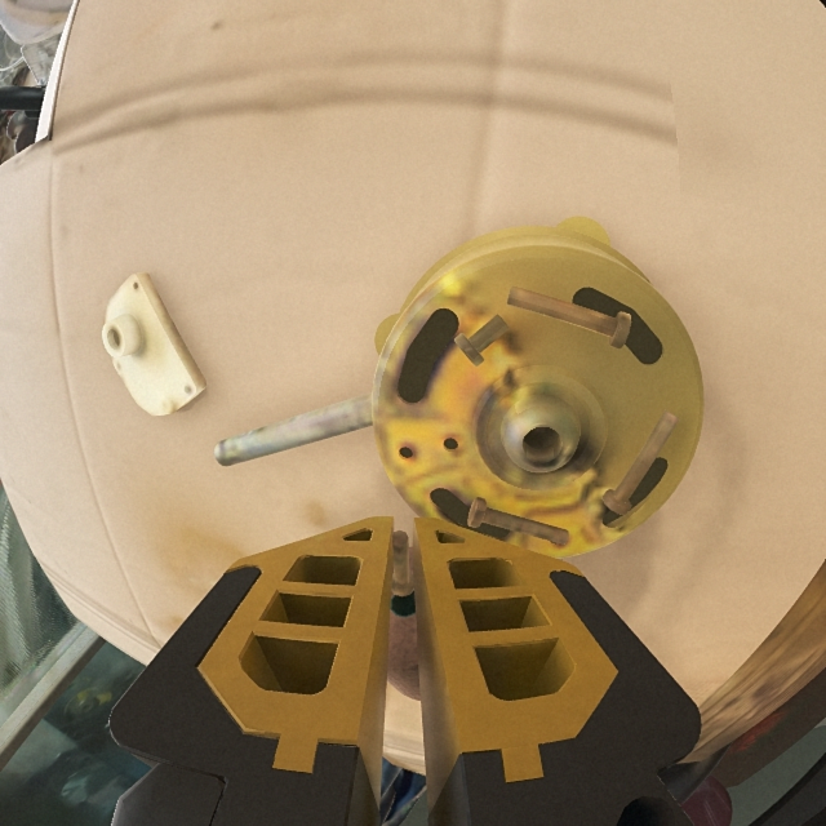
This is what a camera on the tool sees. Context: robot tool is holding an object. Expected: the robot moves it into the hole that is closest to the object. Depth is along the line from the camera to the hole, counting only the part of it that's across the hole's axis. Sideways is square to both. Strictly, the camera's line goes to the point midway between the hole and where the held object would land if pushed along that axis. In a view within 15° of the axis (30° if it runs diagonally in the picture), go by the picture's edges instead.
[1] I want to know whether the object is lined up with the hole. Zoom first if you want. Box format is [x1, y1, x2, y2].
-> [330, 510, 460, 640]
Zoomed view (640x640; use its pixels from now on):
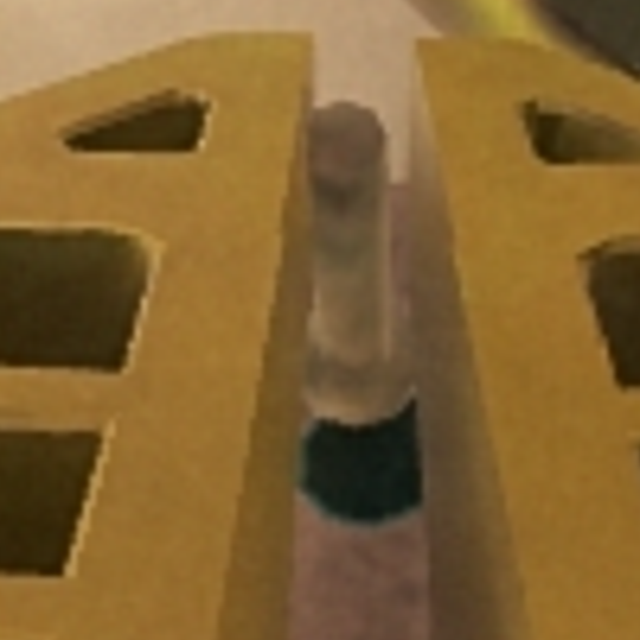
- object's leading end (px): [357, 370]
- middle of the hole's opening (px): [375, 456]
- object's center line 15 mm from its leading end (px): [349, 233]
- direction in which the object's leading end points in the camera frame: [0.00, 0.75, 0.66]
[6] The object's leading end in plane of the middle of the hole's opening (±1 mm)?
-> no
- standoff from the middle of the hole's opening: 4.8 mm
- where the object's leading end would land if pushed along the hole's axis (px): [381, 412]
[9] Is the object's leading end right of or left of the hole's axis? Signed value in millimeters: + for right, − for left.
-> 1.5
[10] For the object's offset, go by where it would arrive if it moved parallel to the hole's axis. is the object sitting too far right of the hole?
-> yes
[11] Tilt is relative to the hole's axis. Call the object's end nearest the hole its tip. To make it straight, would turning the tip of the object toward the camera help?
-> Yes
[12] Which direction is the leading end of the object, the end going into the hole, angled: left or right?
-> left
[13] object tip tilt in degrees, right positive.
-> -11
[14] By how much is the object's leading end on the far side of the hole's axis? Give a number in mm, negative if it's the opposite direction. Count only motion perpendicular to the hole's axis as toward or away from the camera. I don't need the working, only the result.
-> 2.3
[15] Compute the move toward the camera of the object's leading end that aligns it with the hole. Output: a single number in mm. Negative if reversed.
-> 2.3
